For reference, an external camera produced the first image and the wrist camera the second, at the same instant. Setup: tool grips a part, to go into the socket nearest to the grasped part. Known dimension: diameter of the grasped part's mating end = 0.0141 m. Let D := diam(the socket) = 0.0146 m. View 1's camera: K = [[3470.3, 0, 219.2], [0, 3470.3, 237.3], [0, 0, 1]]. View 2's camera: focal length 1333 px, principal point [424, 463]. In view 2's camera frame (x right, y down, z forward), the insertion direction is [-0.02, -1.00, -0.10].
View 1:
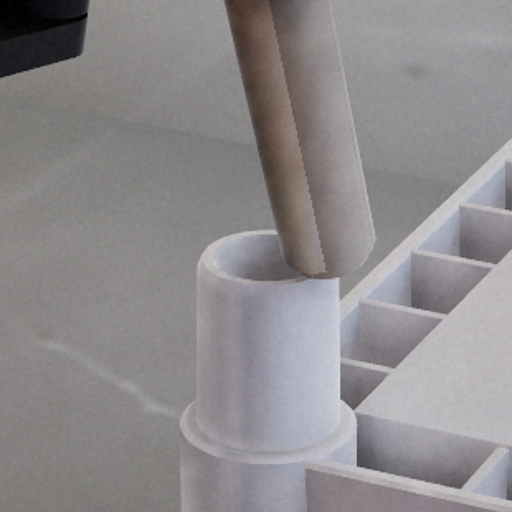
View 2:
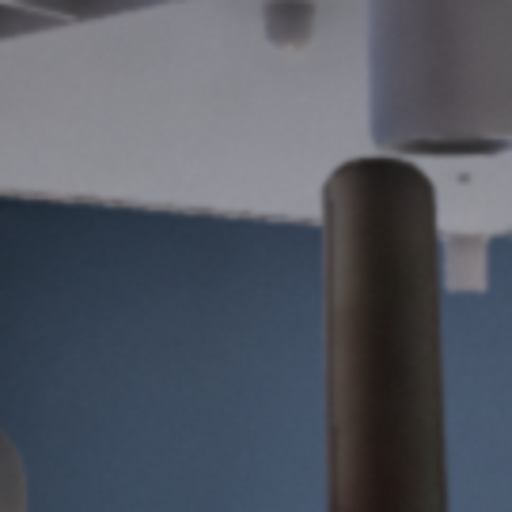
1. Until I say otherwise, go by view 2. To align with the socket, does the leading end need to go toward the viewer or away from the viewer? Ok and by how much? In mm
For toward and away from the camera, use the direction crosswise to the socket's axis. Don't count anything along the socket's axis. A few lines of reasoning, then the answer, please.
View 2: leading end at [377, 171], socket at [454, 146]
View 1: leading end at [329, 260], socket at [268, 257]
Let g be the gap along the axis, d the offset away from view 2's camera, and s the offset to the right in view 2
s ≈ -9.3 mm
In view 2 it looks 2.7 mm out along the axis: 0.99 g + 0.14 d = 2.7
In view 1 it looks 8.7 mm across the axis (right is positive): 0.87 d - 0.49 s = 8.7
Solving: g = 2.1 mm, d = 4.8 mm
So: toward, 4.8 mm
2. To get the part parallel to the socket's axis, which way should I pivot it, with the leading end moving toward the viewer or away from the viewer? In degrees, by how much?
toward, 13 degrees
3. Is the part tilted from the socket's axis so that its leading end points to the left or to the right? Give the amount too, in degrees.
right, 1 degree
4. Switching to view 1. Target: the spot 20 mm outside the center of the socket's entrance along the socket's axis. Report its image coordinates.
[267, 127]
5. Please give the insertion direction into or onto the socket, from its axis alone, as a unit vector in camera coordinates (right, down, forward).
[0.01, 0.91, 0.42]
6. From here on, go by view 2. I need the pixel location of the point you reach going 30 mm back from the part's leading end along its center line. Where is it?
[376, 411]
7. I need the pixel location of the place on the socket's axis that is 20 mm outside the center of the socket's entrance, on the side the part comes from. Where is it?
[457, 315]
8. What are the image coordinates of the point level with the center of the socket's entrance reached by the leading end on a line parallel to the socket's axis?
[377, 153]
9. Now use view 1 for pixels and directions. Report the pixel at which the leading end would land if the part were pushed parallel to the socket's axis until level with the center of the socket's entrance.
[329, 274]
